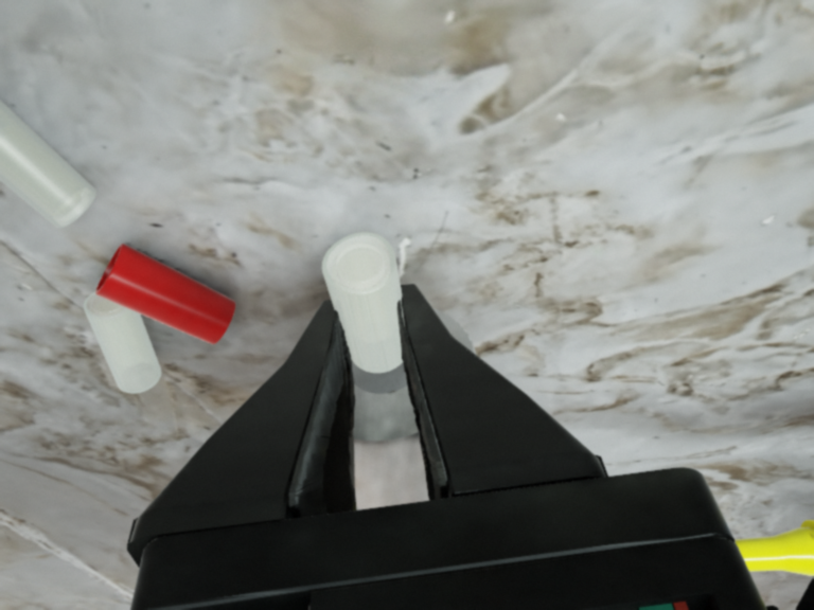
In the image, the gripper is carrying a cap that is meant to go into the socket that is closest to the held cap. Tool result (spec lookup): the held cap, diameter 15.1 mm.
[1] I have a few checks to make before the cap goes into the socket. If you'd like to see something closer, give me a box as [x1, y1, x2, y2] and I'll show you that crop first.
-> [280, 180, 570, 470]
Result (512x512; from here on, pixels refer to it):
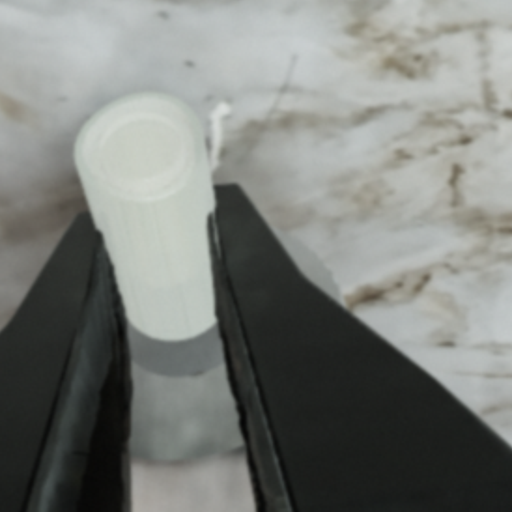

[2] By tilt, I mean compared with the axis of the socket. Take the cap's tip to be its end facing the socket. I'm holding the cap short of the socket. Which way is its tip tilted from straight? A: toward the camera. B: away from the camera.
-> B
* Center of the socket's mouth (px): [185, 326]
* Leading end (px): [174, 291]
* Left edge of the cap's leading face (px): [121, 303]
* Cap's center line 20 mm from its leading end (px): [157, 218]
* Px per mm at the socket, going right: 7.1
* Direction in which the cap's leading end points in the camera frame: [0.07, 0.50, 0.86]
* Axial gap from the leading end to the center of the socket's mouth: 7.6 mm
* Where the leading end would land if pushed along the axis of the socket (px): [183, 327]
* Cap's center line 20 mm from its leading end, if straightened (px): [150, 184]
